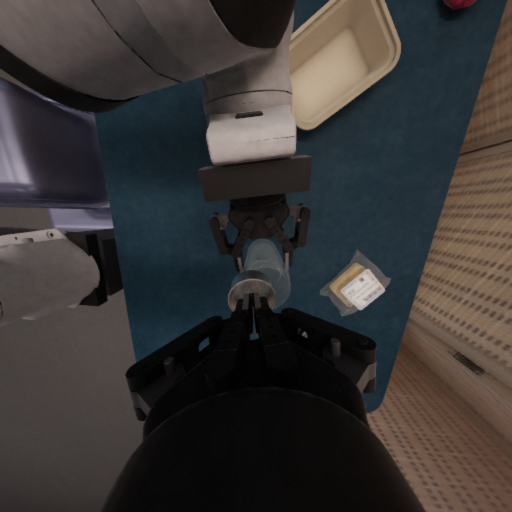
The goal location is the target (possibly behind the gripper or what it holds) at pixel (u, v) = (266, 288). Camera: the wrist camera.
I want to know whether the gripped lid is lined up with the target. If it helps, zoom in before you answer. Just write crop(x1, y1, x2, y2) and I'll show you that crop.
crop(210, 220, 320, 330)
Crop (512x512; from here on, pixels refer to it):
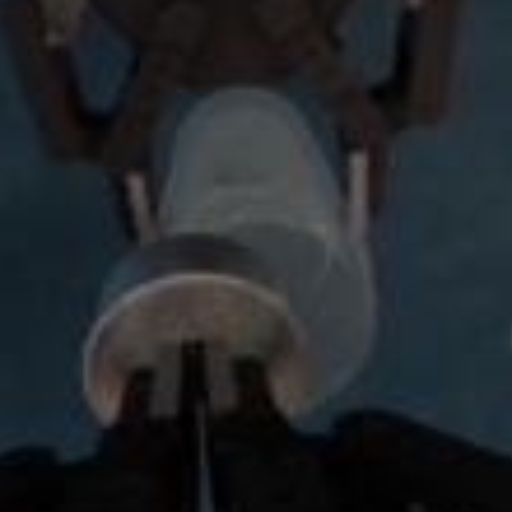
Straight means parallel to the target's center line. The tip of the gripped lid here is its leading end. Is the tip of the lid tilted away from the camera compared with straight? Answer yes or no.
no
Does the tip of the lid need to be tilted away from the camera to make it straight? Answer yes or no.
yes
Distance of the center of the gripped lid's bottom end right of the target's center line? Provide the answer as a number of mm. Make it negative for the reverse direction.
-17.6
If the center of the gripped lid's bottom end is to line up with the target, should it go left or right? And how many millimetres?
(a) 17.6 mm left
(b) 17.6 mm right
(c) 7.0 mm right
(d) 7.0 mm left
b
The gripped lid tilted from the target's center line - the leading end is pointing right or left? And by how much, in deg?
left, 4.2°
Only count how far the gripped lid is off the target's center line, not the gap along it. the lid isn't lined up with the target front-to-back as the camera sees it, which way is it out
forward, toward the camera
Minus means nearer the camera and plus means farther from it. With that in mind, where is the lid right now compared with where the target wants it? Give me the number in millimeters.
-7.1 mm
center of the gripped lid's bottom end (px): [193, 317]
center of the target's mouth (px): [261, 319]
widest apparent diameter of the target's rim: 203 px
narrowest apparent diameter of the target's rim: 183 px
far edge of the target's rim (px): [261, 410]
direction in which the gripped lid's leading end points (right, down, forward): [-0.06, -0.39, 0.92]
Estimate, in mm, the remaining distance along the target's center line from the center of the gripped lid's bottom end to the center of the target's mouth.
Unclear at this size: roughly 0 to 22 mm. A closer look would help.
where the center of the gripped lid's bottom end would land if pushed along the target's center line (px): [195, 295]
